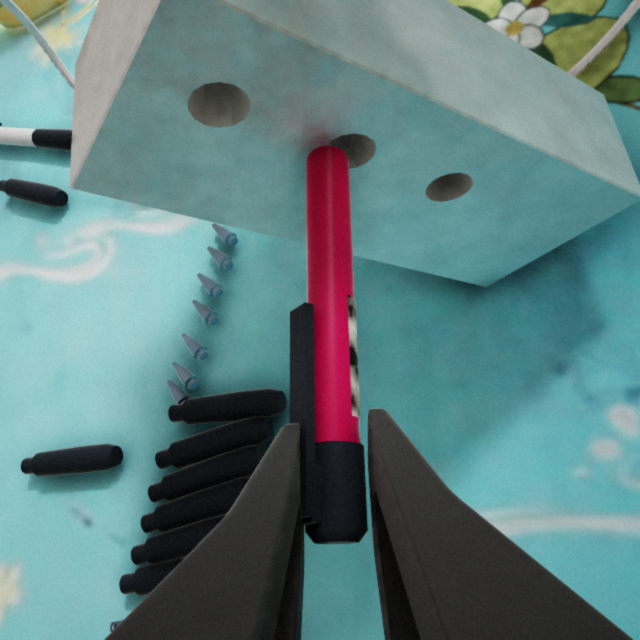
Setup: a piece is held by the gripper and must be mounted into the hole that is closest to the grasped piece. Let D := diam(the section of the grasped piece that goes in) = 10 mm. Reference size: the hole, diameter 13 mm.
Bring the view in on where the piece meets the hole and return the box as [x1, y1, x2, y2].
[220, 110, 430, 320]
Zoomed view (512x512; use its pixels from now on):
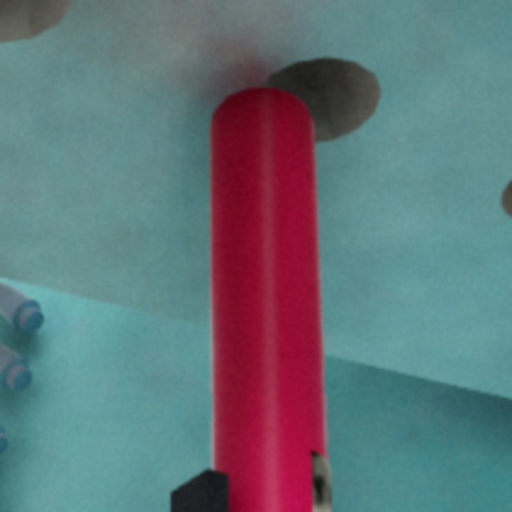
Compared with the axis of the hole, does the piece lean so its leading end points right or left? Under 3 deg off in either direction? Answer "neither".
right
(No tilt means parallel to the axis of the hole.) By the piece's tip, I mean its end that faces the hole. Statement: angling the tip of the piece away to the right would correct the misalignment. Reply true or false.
false
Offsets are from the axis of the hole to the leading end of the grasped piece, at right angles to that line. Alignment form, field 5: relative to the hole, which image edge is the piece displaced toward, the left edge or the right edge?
Left edge
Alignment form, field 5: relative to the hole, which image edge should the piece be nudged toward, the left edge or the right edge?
Right edge
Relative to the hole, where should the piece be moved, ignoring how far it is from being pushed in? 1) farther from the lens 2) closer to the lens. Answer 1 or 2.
1
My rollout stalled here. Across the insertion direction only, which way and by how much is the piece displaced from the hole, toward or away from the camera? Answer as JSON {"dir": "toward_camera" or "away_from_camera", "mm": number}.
{"dir": "toward_camera", "mm": 2.2}
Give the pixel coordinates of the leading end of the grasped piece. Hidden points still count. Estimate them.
[261, 118]
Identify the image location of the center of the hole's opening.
[315, 102]
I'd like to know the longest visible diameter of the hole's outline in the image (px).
132 px
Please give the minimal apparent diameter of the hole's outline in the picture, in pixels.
83 px
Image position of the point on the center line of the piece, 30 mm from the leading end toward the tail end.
[268, 397]
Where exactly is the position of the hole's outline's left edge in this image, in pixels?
[249, 115]
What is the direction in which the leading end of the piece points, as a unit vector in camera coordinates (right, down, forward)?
[-0.02, -0.92, 0.40]
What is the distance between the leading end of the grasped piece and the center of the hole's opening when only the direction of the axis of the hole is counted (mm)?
2.3 mm
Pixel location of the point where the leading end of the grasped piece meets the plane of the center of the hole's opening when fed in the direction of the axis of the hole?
[258, 99]
